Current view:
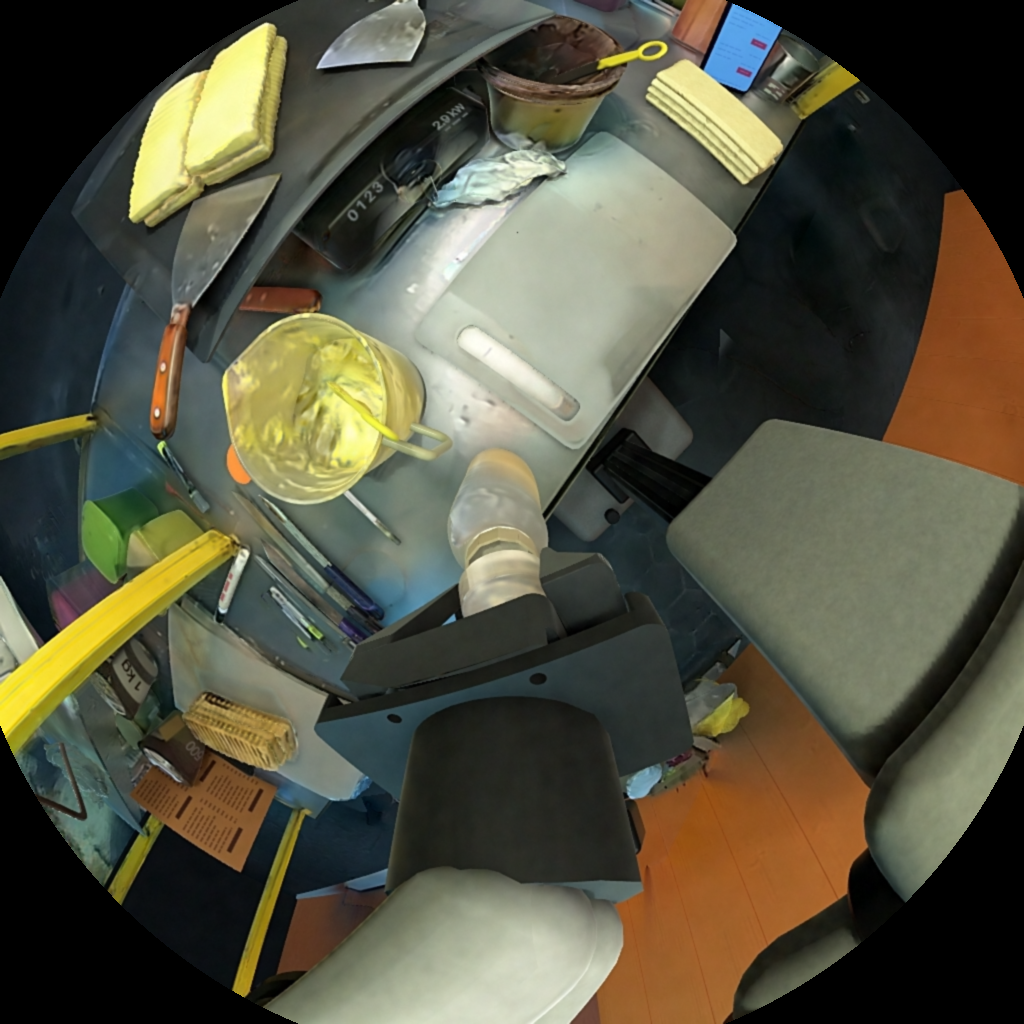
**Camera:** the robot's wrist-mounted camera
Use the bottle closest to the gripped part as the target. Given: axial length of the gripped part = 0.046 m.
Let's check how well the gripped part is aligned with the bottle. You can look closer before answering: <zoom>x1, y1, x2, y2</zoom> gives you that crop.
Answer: <zoom>420, 510, 580, 670</zoom>
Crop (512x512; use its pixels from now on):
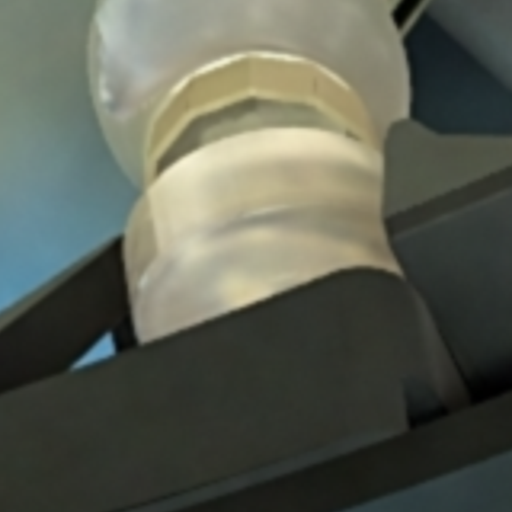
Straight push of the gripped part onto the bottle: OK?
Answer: Not yet. Tilt the gripped part's tail end 6 degrees left and 19 degrees closer to the camera, pivoting on its leading end. Then push it straight on.
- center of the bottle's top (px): (265, 205)
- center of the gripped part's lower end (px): (268, 229)
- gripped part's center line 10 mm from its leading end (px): (276, 280)
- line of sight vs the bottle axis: 27 degrees
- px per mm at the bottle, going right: 6.5
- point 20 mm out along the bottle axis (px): (266, 269)
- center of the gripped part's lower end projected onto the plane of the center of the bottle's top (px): (267, 205)
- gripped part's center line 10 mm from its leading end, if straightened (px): (268, 263)
